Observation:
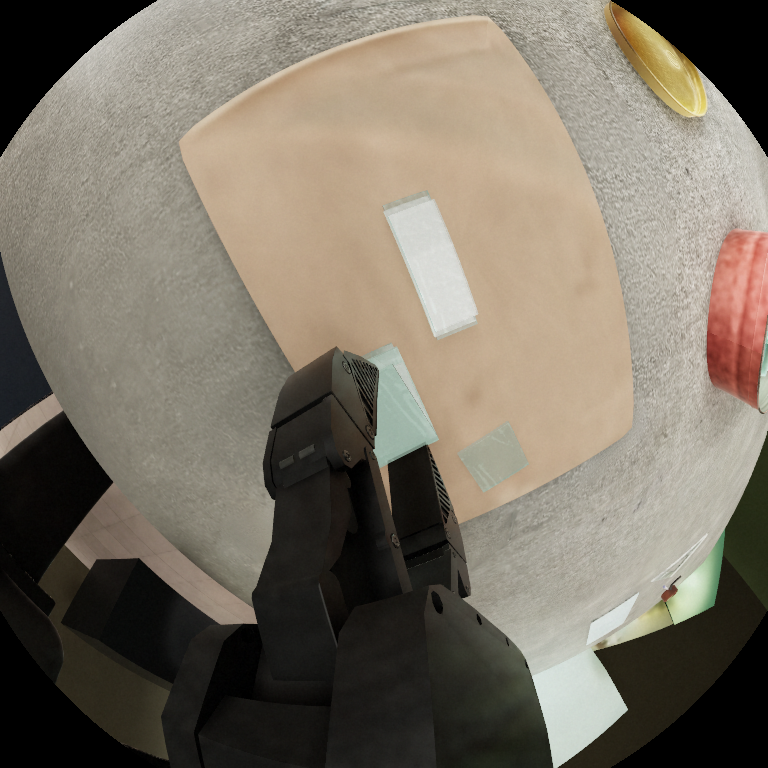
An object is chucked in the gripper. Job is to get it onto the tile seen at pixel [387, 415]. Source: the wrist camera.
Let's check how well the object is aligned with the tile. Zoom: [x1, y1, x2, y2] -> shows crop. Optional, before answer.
[270, 320, 480, 530]
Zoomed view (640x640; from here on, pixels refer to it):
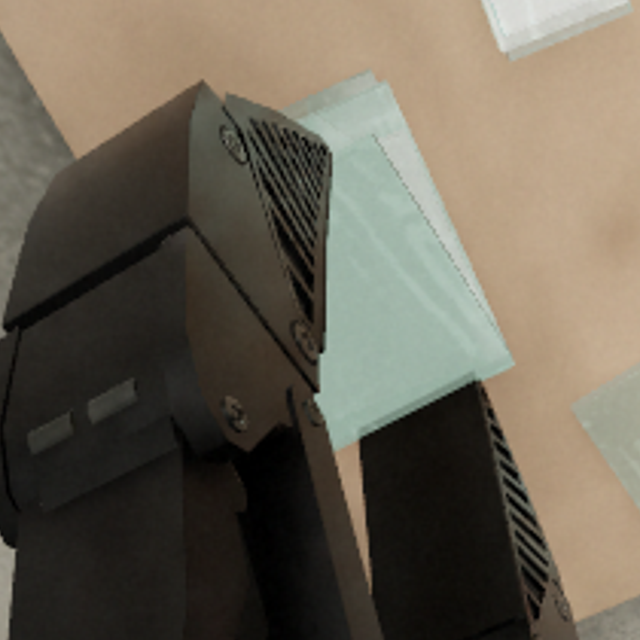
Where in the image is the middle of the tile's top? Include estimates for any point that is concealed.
(358, 291)
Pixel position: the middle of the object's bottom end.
(344, 305)
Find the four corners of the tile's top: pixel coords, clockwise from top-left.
(198, 225), (407, 130), (504, 349), (317, 428)
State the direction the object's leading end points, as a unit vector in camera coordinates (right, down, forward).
[-0.02, -0.38, 0.93]
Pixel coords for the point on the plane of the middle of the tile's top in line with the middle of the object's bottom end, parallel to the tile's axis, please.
(339, 271)
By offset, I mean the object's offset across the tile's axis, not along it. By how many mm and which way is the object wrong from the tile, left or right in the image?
3.3 mm left
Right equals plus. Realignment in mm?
3.3 mm
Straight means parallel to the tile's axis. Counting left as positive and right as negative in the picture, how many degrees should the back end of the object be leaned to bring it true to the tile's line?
-3°
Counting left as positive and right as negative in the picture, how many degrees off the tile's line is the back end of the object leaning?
3°
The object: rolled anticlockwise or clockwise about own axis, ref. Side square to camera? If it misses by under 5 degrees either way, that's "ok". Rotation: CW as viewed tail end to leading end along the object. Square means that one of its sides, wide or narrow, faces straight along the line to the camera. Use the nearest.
Anticlockwise
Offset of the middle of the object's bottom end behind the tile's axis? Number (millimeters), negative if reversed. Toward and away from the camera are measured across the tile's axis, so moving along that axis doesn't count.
-5.4
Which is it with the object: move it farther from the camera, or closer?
Move it farther from the camera, 5.4 mm.
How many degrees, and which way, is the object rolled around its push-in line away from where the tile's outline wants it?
7° counterclockwise.
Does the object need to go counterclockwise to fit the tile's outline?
No
